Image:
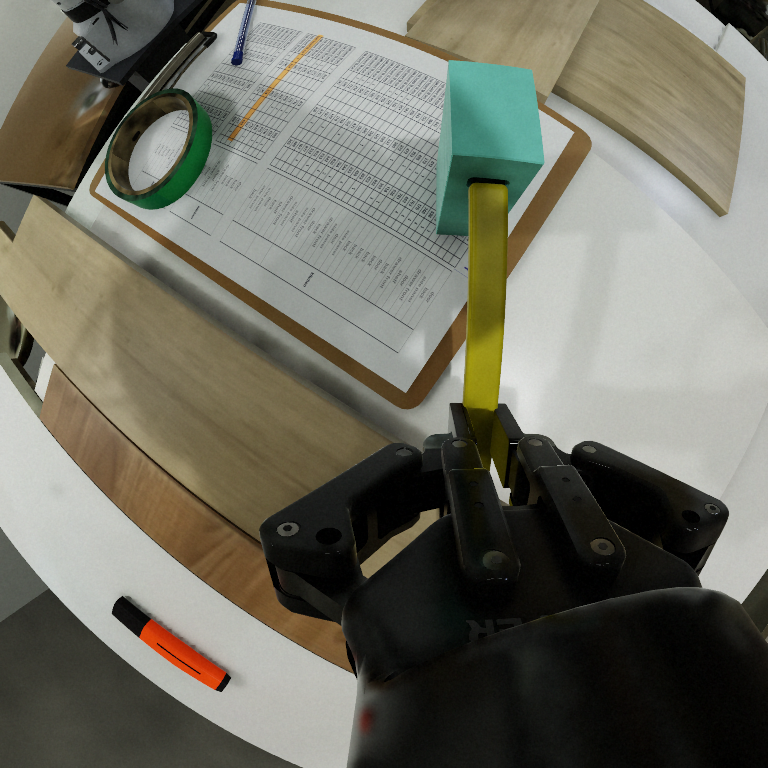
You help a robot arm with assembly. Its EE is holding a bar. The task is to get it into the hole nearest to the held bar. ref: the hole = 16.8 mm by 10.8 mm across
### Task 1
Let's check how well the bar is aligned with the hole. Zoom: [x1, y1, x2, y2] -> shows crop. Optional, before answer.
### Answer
[390, 120, 580, 310]
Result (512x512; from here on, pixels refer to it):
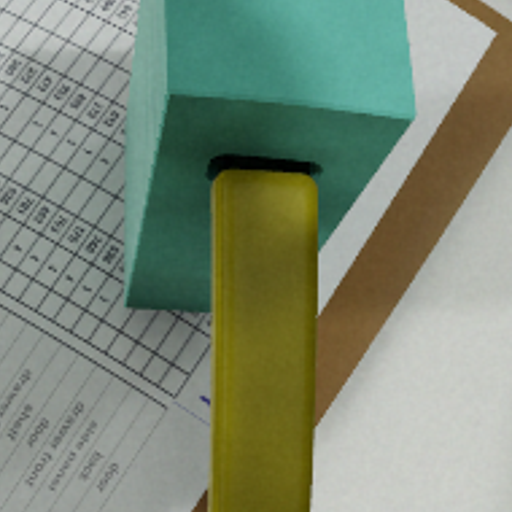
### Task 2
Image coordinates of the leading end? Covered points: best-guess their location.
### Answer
[263, 173]
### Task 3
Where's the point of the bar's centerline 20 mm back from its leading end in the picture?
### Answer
[264, 306]
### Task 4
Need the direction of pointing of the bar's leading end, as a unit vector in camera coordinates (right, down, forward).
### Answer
[-0.01, -0.94, -0.34]
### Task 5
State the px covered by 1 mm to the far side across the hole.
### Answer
2.7
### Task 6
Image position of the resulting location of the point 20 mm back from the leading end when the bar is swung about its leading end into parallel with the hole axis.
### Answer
[266, 300]
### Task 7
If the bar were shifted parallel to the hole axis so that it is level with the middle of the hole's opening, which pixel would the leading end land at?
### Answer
[263, 166]
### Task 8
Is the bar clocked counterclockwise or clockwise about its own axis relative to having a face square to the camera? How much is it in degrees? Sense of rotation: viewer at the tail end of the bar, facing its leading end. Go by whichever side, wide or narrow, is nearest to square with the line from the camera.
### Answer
10° clockwise
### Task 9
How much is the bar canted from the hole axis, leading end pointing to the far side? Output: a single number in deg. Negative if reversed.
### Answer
-14
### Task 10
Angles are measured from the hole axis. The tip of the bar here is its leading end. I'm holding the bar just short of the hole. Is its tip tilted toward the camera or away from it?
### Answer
Toward the camera.
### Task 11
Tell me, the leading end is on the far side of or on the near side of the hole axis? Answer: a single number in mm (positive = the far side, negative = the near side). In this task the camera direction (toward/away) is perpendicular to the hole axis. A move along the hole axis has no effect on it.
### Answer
-2.2
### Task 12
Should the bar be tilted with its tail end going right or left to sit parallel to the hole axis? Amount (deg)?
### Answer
1° right
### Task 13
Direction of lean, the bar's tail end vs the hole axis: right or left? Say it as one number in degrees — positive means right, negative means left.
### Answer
-1
